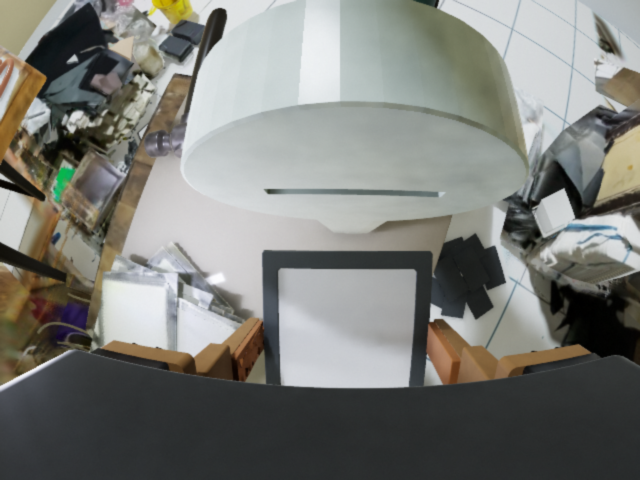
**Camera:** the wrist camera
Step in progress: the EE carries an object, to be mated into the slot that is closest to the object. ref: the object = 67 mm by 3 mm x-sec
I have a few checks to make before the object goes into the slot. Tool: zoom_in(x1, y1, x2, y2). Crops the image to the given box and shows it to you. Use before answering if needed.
zoom_in(220, 110, 550, 440)
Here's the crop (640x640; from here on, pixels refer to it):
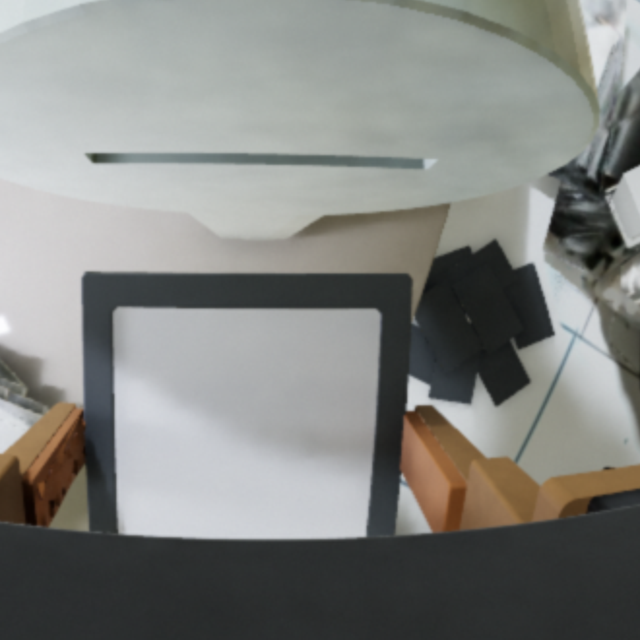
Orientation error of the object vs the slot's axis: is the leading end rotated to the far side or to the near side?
near side
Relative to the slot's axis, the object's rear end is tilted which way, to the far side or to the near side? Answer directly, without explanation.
far side
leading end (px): x=247, y=273
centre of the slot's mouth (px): x=261, y=159
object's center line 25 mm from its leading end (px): x=245, y=395
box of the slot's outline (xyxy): [83, 153, 438, 169]
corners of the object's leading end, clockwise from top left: x=83, y=272, x=87, y=271, x=406, y=273, x=410, y=274
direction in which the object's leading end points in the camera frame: [0.00, -1.00, -0.02]
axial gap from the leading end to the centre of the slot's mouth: 23.3 mm
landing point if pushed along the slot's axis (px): x=249, y=159
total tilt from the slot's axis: 8°
